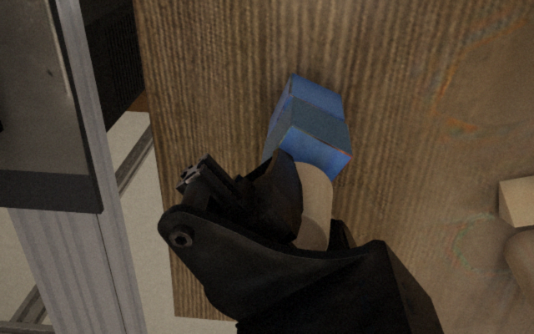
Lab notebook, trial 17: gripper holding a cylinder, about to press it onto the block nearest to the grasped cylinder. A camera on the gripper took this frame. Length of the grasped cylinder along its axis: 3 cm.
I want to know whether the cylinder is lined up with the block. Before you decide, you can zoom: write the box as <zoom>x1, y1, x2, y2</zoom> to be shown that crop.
<zoom>240, 80, 420, 260</zoom>
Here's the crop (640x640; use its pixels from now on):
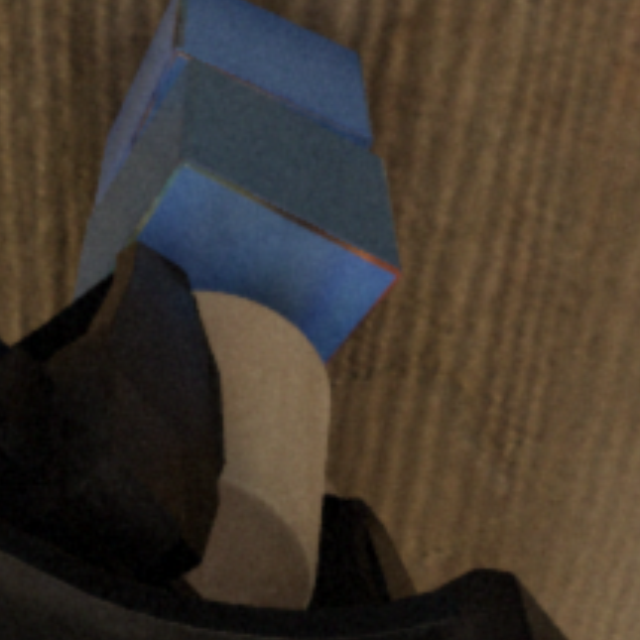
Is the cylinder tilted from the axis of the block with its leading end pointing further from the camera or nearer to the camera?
nearer
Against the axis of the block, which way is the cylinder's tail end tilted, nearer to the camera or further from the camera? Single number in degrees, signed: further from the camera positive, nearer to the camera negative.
4
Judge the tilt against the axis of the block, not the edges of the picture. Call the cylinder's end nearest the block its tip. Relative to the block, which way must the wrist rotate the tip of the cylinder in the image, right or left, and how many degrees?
Left, 5 degrees
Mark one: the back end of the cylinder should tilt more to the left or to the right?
right
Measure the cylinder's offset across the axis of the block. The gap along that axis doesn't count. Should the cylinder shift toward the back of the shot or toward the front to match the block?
Toward the front
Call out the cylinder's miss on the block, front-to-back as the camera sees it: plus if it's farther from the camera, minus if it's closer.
+8 mm
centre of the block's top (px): [229, 308]
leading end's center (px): [206, 389]
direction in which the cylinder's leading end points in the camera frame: [0.17, -0.58, 0.79]
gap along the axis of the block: 5 mm
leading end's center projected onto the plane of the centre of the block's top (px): [207, 366]
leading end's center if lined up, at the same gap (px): [228, 330]
